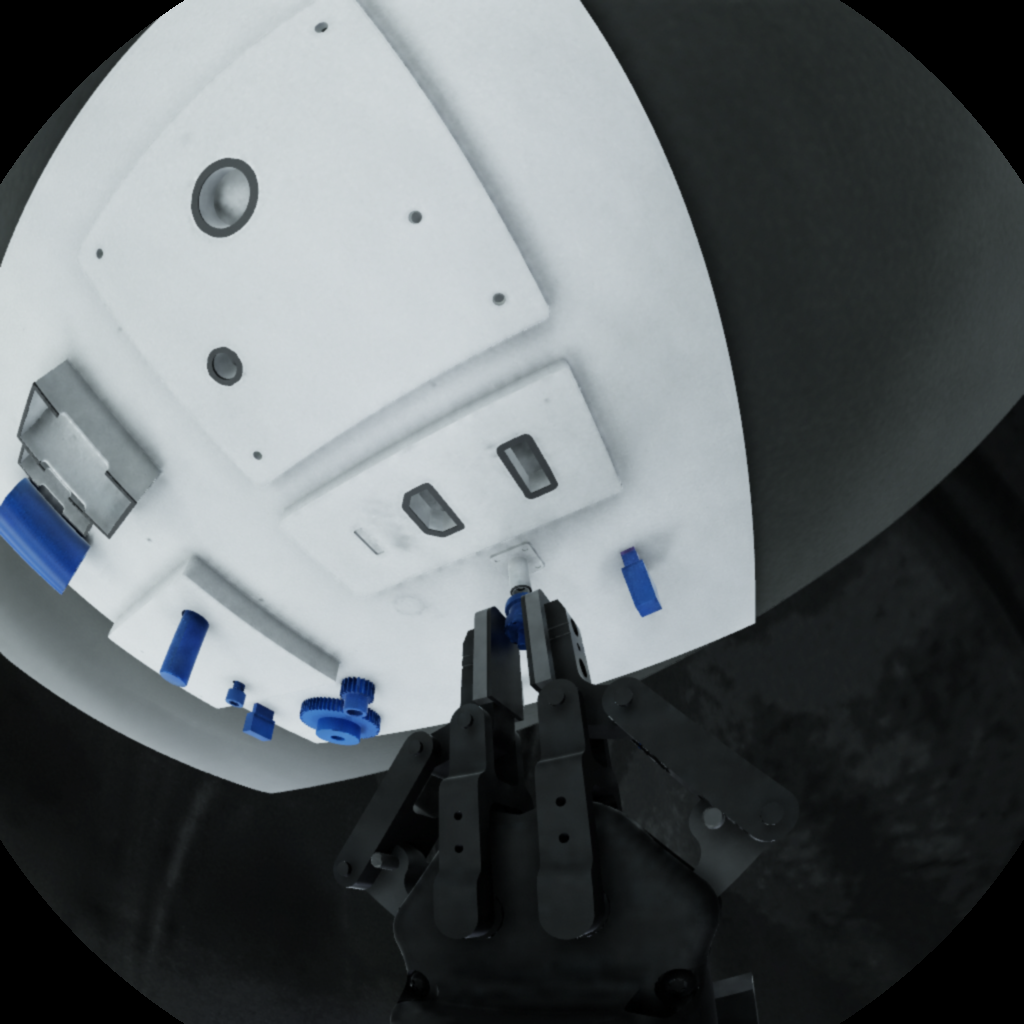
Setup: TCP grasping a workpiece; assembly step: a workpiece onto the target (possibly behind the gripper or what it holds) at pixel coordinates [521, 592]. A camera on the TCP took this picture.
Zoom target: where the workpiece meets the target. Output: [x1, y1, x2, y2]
[470, 570, 580, 680]
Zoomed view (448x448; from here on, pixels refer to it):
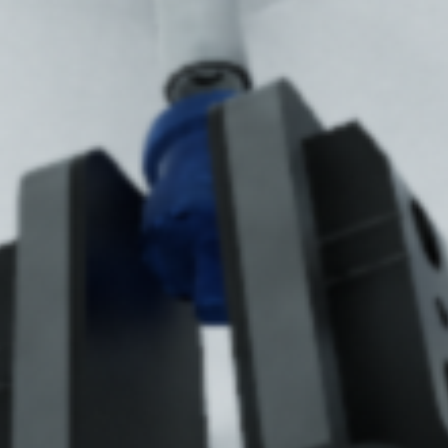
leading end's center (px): [219, 145]
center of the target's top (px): [208, 91]
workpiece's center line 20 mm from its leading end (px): [216, 296]
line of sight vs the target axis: 52°
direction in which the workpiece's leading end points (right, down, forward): [0.03, -0.47, 0.88]
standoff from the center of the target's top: 4.2 mm
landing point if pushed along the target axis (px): [215, 110]
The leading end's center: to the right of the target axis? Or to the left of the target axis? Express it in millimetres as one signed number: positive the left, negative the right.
-0.4
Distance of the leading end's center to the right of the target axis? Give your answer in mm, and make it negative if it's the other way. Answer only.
0.4
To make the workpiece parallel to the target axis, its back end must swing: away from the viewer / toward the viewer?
away
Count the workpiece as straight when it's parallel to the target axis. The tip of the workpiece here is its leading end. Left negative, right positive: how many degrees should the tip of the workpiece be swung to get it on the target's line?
-5°
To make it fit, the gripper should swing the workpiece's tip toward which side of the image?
Left
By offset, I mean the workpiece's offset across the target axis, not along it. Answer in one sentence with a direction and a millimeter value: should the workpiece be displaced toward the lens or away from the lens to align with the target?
It should be displaced 3.0 mm toward the lens.
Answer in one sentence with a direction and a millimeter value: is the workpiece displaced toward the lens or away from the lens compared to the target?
It is displaced 3.0 mm away from the lens.
